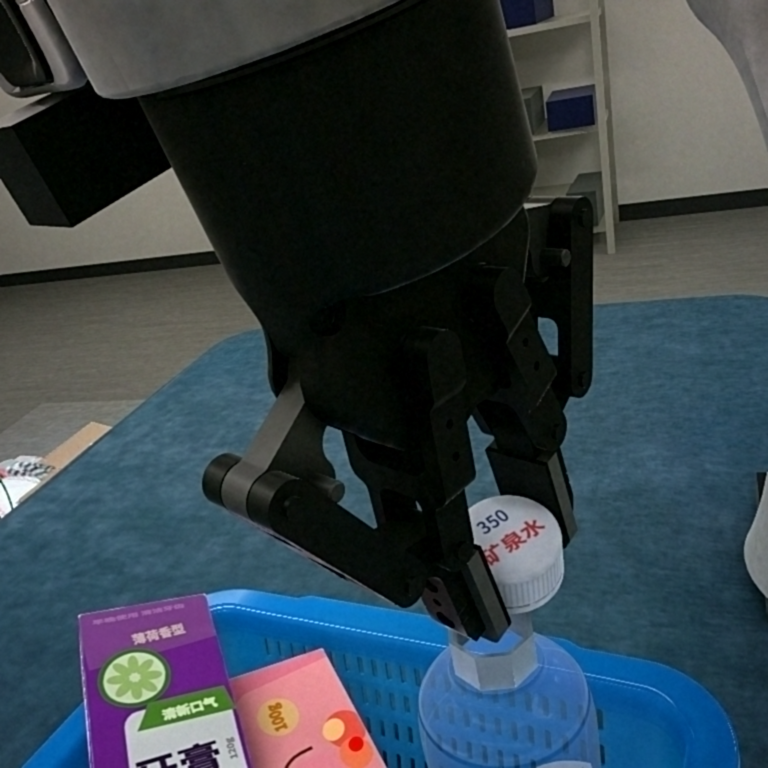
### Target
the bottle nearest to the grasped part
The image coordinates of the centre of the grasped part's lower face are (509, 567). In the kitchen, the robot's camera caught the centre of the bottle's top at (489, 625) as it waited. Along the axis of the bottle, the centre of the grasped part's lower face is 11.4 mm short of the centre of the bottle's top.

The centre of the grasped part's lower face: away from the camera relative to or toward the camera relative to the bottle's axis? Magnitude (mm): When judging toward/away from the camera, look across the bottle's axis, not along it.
Away, 12 mm
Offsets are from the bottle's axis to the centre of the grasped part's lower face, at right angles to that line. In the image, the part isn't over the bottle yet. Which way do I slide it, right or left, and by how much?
Left, 9 mm
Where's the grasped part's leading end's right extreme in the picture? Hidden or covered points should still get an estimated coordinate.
(562, 561)
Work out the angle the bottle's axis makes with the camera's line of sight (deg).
47°
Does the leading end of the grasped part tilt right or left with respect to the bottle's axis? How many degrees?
Left, 1°
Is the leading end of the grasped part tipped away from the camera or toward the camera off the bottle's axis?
Away
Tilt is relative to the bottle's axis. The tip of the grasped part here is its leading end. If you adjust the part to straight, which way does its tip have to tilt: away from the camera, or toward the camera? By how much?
Toward the camera, 16 degrees
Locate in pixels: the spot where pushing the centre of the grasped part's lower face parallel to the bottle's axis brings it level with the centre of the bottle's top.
(514, 596)
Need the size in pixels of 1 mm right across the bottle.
3.3
